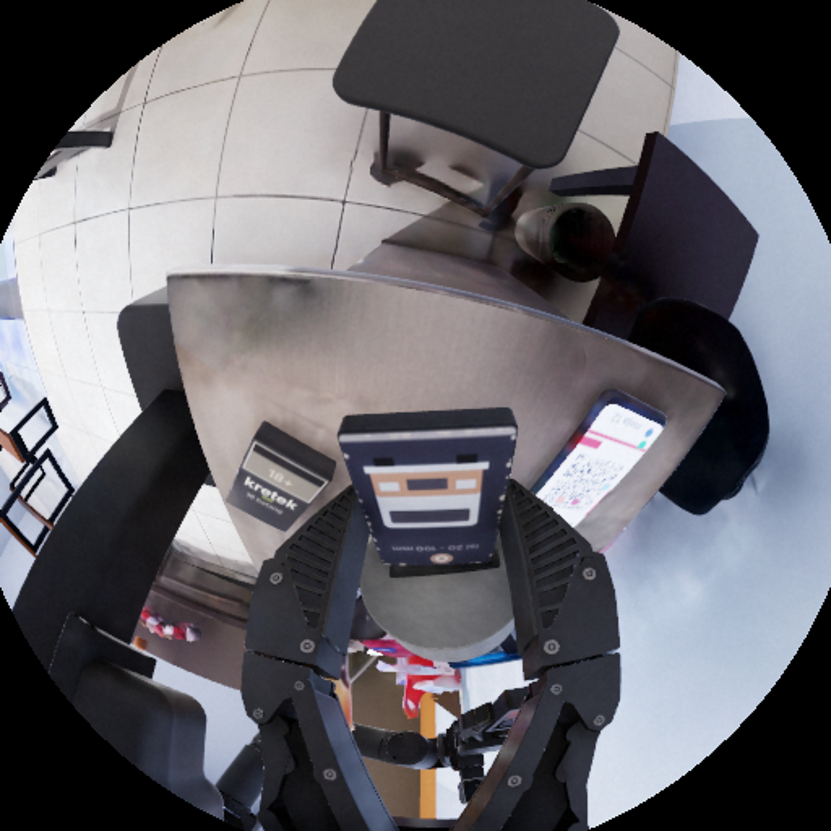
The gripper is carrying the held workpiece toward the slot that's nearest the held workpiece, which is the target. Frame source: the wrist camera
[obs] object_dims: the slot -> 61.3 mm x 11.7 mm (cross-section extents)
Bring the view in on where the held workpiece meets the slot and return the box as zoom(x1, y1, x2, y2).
zoom(320, 380, 550, 610)
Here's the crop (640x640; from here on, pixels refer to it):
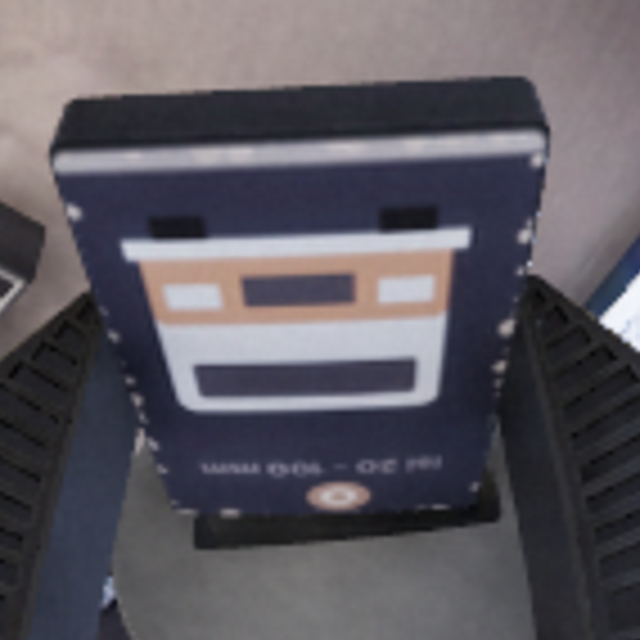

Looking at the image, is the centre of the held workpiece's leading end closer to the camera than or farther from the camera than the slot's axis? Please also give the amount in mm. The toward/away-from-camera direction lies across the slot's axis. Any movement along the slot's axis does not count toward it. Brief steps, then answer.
Leading end at x=324, y=495, slot at x=344, y=514
Gap along the axis ≈ 3.8 mm
Pushed straight in, it lands at x=327, y=503
Its miss has a component of 15.4 px farther from the camera
Scale that way ≈ 4.34 px/mm
Offset = 15.4 / 4.34 = 3.5 mm
Final answer: farther, 3.5 mm

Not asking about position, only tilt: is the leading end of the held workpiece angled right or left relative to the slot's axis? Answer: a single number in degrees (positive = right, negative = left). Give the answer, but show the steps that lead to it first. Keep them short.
Leading end at x=324, y=495
50 mm back along its center line: x=313, y=347
If it were straight, that would be at x=281, y=348
The difference has a component of 31.4 px right
At about 6.61 px/mm, that's 31.4 / 6.61 = 4.8 mm
Its tail end leans asin(4.8 / 50) = 6° that way, so its leading end points left
Final answer: -6
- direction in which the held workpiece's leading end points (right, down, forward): [0.09, 0.80, 0.60]
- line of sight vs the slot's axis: 26 degrees
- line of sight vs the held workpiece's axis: 27 degrees
